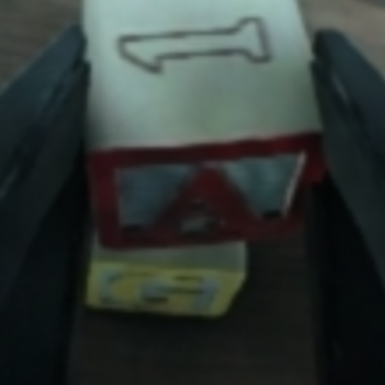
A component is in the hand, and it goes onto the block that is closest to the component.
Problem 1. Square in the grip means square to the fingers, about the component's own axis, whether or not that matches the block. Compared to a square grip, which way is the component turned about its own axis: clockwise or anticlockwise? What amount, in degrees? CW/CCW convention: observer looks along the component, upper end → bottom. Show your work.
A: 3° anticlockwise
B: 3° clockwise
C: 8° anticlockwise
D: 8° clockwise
Across its bottom, its midline runs from [98, 166] to [279, 154]
Square in the fingers, that would run from [98, 156] to [280, 164]
So it's rolled about 8° anticlockwise
=> C
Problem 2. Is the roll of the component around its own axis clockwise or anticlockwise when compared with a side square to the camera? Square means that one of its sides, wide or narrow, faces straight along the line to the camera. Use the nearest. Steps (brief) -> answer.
Across its bottom, its midline runs from [98, 166] to [279, 154]
Square to the camera, that would run from [99, 152] to [280, 168]
So it's rolled about 11° anticlockwise
=> Anticlockwise
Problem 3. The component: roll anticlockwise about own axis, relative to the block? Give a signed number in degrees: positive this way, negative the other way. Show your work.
Across its bottom, its midline runs from [98, 166] to [279, 154]
Matched to the block, that would run from [98, 156] to [280, 164]
So it's rolled about 8° anticlockwise
=> 8
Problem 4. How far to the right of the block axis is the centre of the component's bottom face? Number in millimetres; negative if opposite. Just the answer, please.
2.4
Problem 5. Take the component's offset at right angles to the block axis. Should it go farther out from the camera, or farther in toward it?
Farther out from the camera, 5.0 mm.
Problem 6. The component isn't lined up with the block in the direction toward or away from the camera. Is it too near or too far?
Too near
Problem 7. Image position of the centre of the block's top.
[167, 195]
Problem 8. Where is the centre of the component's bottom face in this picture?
[189, 162]
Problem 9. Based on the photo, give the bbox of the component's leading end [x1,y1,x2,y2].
[95, 82, 298, 252]
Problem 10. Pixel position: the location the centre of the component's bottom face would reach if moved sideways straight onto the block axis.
[181, 134]
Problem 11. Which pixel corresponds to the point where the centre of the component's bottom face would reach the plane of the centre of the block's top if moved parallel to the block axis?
[175, 220]
